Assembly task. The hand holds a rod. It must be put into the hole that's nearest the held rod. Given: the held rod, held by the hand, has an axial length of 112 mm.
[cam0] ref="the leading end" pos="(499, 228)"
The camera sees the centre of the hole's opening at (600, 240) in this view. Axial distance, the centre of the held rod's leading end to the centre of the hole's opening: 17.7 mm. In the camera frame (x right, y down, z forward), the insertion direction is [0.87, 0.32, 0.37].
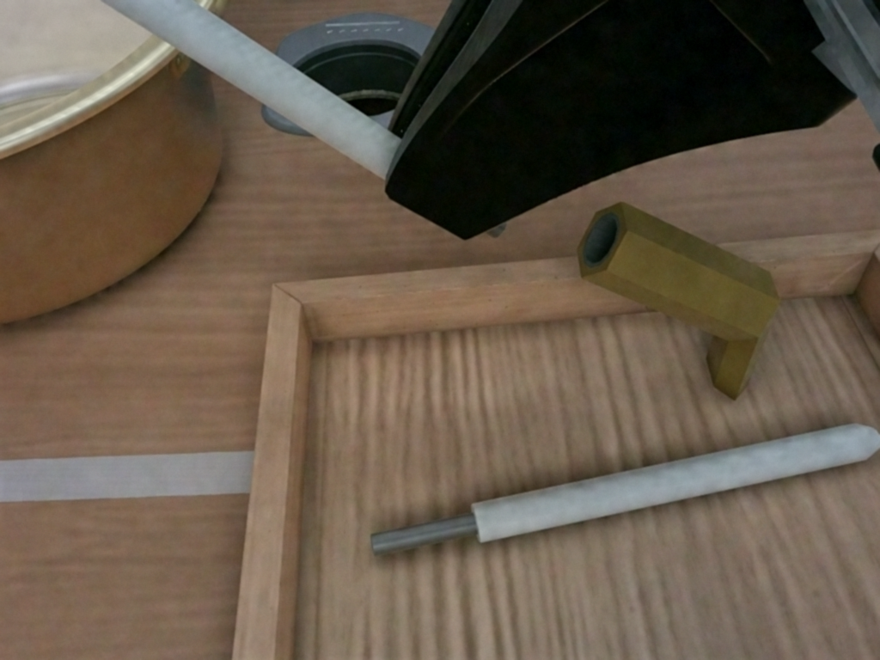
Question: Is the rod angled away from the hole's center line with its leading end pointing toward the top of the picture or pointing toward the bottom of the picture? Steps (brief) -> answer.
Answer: Leading end at (499, 228)
50 mm back along its center line: (288, 91)
If it were straight, that would be at (267, 128)
The difference has a component of 41.9 px toward the top of the picture
At about 5.65 px/mm, that's 41.9 / 5.65 = 7.4 mm
Its rear end leans asin(7.4 / 50) = 9° that way, so its leading end points toward the bottom of the picture
Final answer: down

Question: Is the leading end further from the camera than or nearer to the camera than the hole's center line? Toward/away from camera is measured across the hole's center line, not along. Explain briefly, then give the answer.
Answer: Leading end at (499, 228), hole at (600, 240)
Gap along the axis ≈ 17.7 mm
Pushed straight in, it lands at (570, 259)
Its miss has a component of 19.7 px further from the camera
Scale that way ≈ 2.34 px/mm
Offset = 19.7 / 2.34 = 8.4 mm
Final answer: further

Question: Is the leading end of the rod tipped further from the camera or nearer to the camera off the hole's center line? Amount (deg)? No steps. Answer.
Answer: further, 4°

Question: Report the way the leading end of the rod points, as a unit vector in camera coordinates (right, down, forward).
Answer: [0.78, 0.43, 0.45]

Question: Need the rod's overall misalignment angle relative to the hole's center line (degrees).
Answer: 10°
